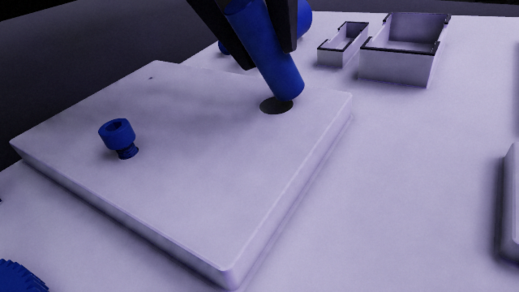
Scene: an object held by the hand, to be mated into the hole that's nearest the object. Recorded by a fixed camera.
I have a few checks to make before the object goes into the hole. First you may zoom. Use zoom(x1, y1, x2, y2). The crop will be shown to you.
zoom(200, 0, 390, 190)
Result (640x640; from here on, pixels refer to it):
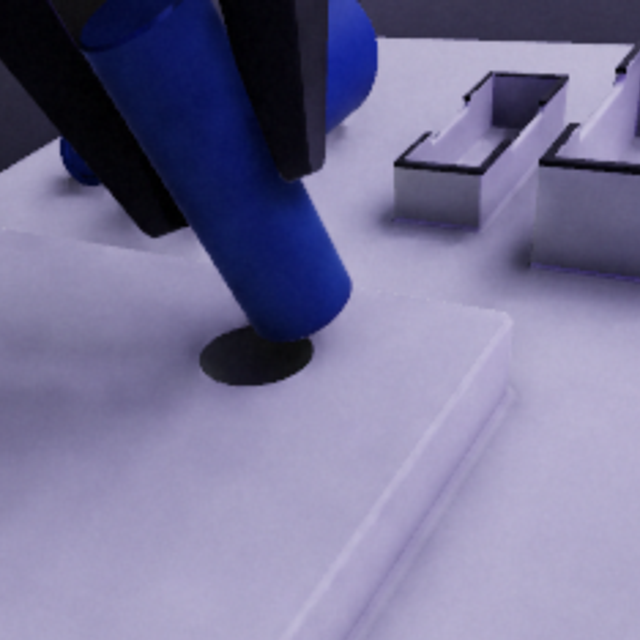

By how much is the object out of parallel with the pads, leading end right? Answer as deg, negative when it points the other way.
0

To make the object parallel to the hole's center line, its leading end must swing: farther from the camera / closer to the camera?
Closer

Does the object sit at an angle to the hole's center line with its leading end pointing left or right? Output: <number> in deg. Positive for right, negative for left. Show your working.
Leading end at [302, 305]
30 mm back along its center line: [210, 140]
If it were straight, that would be at [286, 101]
The difference has a component of 79.4 px left
At about 7.71 px/mm, that's 79.4 / 7.71 = 10.3 mm
Its back end leans asin(10.3 / 30) = 20° that way, so its leading end points right
Final answer: 20

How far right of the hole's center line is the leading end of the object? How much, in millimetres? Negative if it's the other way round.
7.6

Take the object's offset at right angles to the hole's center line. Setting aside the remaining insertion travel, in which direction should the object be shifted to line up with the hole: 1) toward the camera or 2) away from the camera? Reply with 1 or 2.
1

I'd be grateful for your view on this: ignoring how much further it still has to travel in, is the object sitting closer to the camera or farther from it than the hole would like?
farther
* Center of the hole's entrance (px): [255, 353]
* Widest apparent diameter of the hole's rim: 114 px
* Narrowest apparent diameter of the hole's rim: 59 px
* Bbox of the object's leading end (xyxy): [254, 266, 353, 344]
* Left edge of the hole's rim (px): [199, 359]
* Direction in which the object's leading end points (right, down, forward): [0.47, 0.59, 0.66]
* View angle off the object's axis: 54°
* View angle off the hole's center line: 58°
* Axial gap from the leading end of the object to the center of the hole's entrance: 3.7 mm
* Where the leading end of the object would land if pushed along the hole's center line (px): [304, 326]
